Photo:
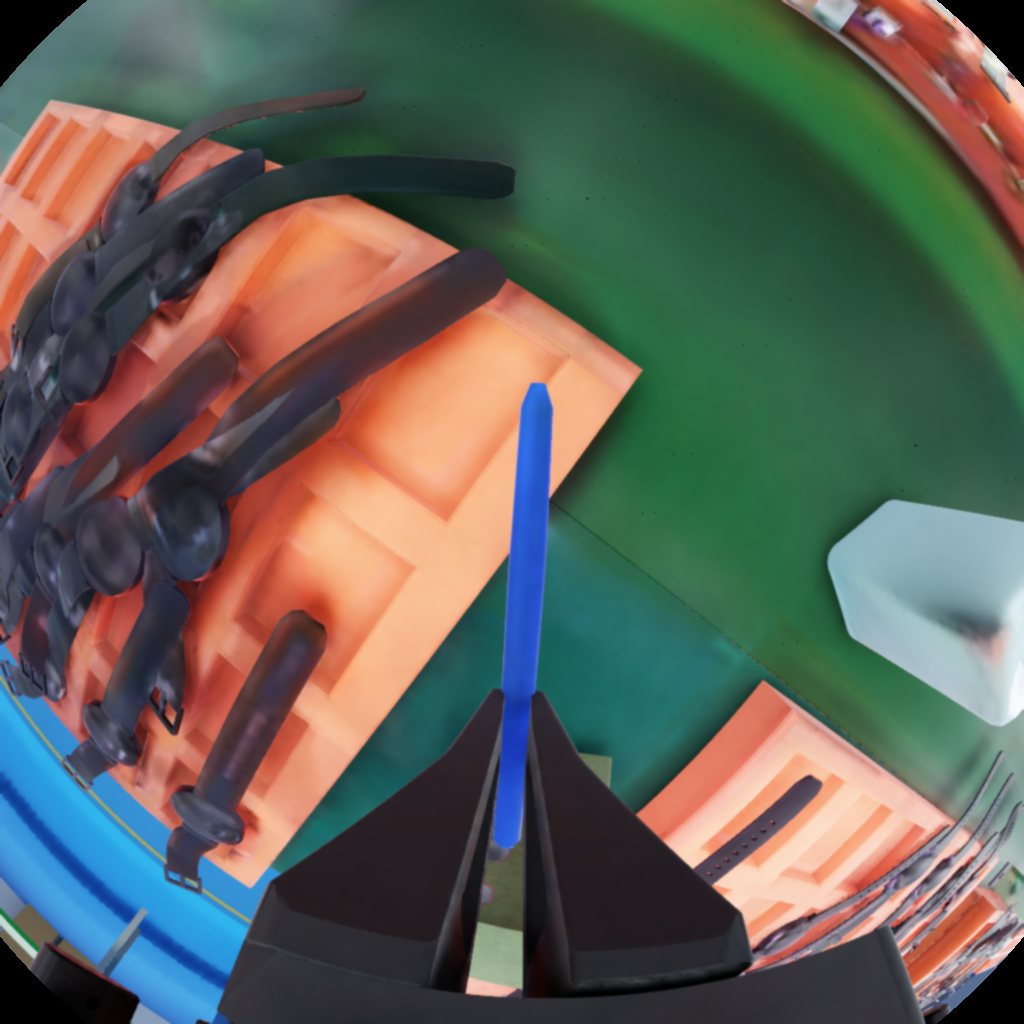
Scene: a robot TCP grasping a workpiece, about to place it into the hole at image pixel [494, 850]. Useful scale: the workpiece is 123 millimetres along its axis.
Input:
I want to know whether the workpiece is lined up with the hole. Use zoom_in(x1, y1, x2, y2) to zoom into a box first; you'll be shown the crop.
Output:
zoom_in(420, 740, 600, 920)
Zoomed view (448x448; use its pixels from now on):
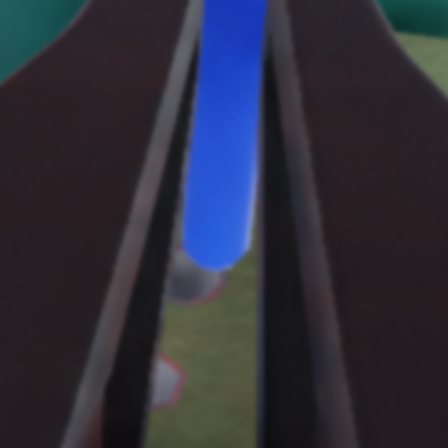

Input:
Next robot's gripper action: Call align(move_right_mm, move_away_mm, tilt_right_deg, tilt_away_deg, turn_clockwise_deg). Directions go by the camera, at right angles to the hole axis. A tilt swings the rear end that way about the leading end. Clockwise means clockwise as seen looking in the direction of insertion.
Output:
align(-3.4, 9.2, 1, 2, 0)
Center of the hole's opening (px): (184, 274)
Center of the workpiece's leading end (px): (214, 254)
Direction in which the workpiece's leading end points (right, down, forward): [-0.06, 0.99, 0.15]
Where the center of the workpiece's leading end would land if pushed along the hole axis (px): (206, 327)
